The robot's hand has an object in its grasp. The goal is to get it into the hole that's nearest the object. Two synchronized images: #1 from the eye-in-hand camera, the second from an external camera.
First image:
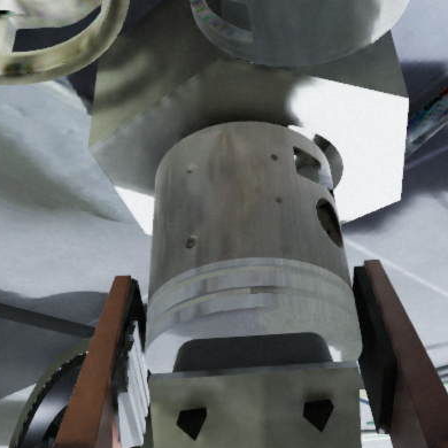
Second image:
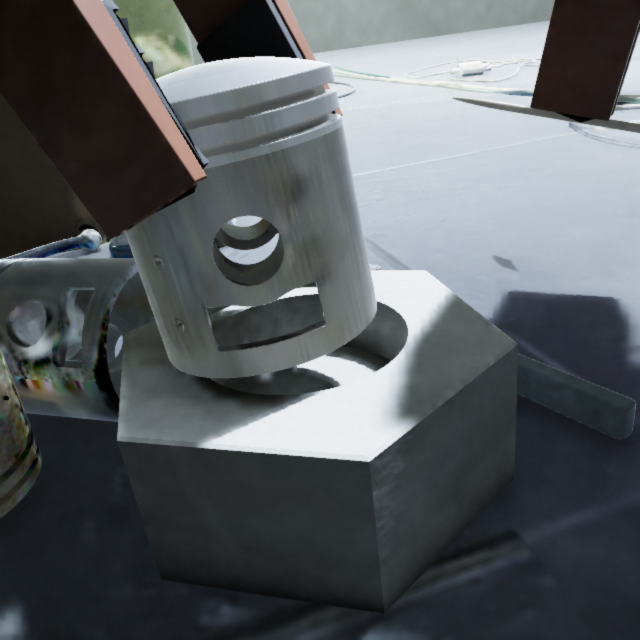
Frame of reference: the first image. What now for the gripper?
Tilt the object's rear end 6° away from the camera, pivoting on its leading end. Shift the object 5 mm right and 6 mm away from the camera. Then guide it straight in.
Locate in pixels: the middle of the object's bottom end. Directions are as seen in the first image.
(243, 183)
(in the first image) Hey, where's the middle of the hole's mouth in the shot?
(258, 177)
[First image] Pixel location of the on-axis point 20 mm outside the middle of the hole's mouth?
(261, 228)
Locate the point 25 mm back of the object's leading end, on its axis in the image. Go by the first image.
(247, 247)
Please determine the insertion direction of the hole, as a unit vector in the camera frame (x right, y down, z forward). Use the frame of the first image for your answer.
[-0.05, -0.84, 0.54]
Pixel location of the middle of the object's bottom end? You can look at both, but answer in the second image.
(272, 324)
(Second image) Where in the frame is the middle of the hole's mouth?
(302, 336)
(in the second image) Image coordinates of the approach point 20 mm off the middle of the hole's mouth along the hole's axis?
(292, 269)
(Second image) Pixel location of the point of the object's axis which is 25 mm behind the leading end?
(249, 235)
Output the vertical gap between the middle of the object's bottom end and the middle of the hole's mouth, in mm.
6
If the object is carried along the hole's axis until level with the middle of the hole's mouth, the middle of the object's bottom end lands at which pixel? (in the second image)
(275, 343)
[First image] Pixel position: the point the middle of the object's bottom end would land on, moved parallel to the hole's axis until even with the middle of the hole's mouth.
(242, 169)
